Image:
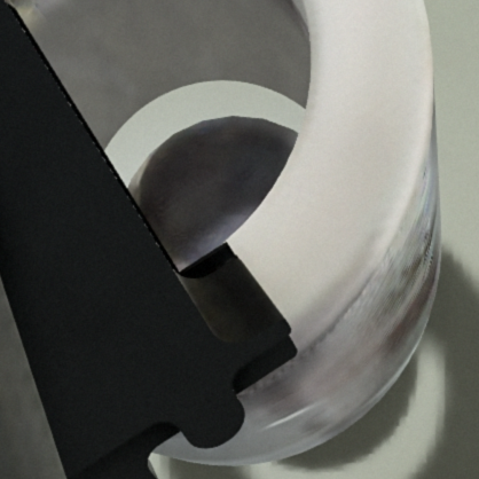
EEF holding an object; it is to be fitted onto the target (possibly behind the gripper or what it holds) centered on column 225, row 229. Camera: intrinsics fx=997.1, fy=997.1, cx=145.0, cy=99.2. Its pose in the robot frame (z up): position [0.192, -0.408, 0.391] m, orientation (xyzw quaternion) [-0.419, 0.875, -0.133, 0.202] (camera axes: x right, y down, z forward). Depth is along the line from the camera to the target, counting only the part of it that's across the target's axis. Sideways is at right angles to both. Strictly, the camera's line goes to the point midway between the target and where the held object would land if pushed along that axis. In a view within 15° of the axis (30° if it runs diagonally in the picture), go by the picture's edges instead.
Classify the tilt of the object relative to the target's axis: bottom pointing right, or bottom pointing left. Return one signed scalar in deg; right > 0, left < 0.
0.9
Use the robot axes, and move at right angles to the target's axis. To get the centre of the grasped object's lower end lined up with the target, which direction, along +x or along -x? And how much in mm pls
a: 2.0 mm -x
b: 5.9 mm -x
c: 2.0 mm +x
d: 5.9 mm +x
c
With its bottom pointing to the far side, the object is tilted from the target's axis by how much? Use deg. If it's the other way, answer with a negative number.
0.7
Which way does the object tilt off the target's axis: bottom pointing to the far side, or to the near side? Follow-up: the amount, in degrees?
Far side, 0.7 degrees
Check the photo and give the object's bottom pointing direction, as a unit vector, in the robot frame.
[0.01, -0.02, -1.00]
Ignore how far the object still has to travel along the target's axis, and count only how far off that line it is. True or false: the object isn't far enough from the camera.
True
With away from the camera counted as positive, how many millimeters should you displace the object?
2.1 mm
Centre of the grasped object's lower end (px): x=217, y=220
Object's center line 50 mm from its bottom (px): x=175, y=156
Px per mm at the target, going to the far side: 3.4
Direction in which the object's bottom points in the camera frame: [0.25, 0.38, 0.89]
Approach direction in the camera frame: [0.24, 0.40, 0.88]
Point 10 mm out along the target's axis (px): x=218, y=218
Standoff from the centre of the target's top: 15.3 mm
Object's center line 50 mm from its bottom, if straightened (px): x=177, y=152
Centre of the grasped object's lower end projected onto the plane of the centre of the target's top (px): x=227, y=236
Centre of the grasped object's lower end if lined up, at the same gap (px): x=215, y=212
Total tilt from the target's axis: 1.2 degrees
